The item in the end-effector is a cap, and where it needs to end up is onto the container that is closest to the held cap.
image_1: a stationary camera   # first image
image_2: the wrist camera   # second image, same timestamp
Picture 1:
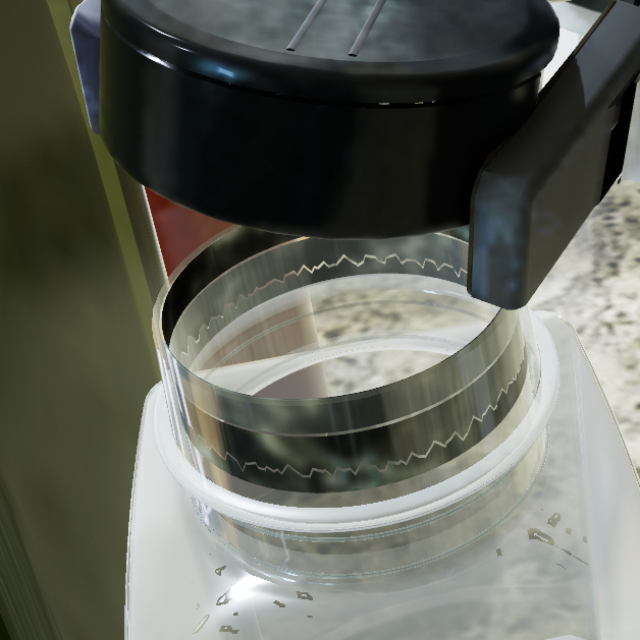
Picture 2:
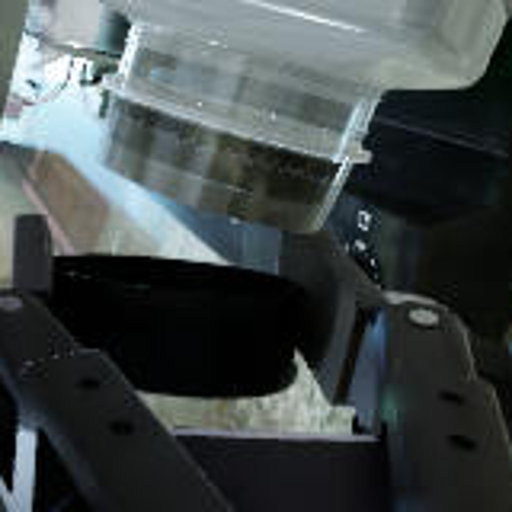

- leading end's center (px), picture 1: [317, 137]
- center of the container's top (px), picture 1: [333, 284]
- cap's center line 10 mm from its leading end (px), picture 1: [325, 62]
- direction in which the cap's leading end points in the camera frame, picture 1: [-0.09, 0.83, 0.55]
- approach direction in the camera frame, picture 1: [0.16, 0.79, 0.59]
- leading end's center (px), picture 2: [168, 271]
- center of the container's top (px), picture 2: [204, 191]
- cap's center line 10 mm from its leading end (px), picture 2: [164, 317]
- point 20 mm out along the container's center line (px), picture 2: [175, 276]
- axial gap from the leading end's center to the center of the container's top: 17.4 mm
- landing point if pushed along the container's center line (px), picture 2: [194, 194]
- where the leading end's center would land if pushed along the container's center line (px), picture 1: [337, 252]
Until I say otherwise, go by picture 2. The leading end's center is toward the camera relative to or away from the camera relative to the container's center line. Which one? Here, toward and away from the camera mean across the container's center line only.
toward
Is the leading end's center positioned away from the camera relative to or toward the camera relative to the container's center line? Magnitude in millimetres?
7.6 mm toward
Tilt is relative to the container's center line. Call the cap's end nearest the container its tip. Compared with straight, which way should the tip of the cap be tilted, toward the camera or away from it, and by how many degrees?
Toward the camera, 7.7°
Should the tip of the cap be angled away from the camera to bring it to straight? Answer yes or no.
no
